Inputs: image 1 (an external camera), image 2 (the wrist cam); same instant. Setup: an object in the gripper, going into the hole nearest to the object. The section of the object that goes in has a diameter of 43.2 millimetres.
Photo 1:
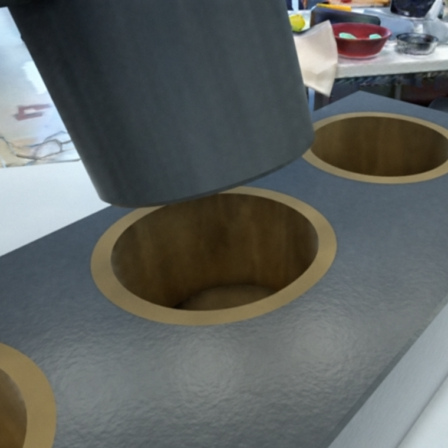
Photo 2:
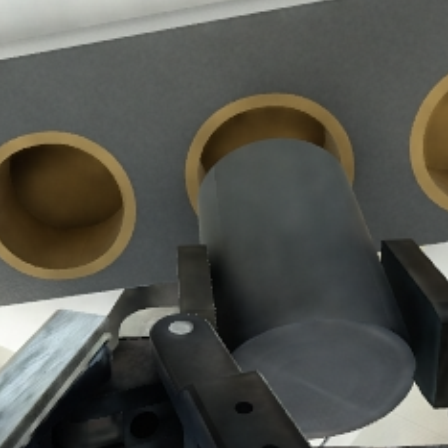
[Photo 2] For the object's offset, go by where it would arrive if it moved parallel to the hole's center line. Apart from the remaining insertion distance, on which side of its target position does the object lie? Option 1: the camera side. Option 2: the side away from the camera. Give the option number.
1

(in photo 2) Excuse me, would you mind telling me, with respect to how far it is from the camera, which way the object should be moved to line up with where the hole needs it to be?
Farther from the camera

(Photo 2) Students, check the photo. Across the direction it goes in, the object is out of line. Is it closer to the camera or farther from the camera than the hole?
Closer

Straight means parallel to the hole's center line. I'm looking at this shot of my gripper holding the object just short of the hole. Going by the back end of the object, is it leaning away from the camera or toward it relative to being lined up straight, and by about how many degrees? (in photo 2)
Away from the camera, 16°

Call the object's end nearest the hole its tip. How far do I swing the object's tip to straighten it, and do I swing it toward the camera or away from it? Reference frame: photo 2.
16°, away from the camera

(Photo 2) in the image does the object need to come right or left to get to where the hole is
right

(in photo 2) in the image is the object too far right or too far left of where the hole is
too far left

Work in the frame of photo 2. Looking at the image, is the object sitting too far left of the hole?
Yes
